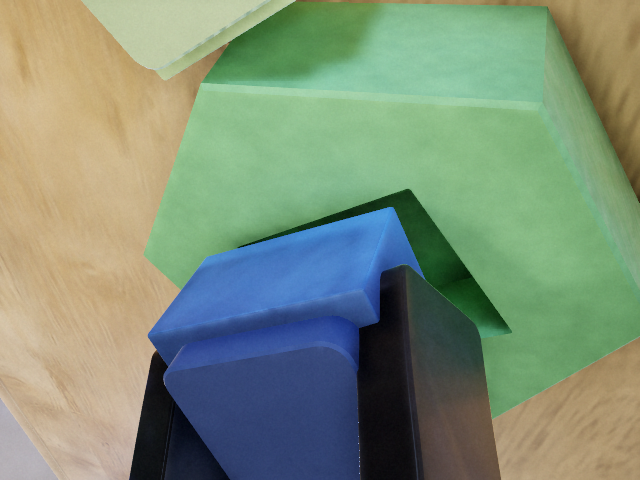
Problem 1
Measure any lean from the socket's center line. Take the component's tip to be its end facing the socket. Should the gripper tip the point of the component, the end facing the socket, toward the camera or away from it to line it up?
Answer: Toward the camera

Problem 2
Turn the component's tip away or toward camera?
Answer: toward

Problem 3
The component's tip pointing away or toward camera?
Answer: away

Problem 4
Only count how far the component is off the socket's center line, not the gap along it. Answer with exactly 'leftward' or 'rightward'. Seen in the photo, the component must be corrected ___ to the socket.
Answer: rightward

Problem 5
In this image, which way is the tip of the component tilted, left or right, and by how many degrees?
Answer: Right, 3 degrees

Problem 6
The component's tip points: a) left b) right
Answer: b

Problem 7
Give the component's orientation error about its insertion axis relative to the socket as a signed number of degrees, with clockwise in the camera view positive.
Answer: 7°

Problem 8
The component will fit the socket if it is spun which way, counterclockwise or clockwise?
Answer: counterclockwise

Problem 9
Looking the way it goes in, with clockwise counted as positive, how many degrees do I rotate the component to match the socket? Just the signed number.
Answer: -7

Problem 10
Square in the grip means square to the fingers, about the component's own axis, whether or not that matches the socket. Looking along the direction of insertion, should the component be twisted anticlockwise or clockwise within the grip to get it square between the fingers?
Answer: anticlockwise
